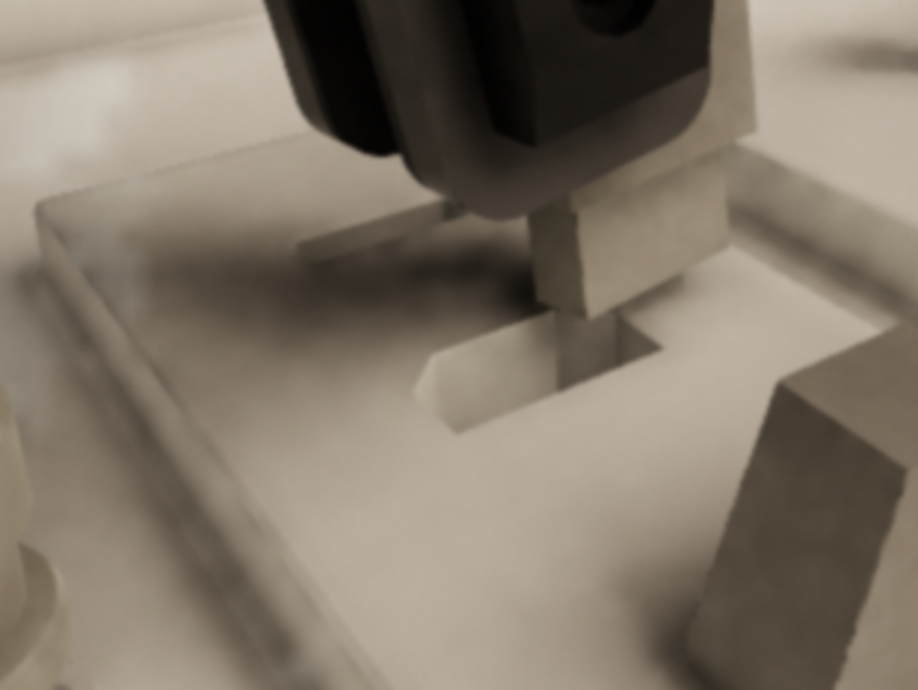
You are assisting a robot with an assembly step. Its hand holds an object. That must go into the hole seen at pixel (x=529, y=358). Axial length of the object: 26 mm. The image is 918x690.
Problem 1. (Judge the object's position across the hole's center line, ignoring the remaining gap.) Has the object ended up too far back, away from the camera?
Yes
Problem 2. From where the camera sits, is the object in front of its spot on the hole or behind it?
behind
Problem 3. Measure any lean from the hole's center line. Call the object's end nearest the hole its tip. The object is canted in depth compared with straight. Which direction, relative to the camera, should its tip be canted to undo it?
Away from the camera
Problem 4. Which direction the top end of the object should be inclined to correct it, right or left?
It should be inclined to the right.
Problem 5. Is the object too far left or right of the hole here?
right
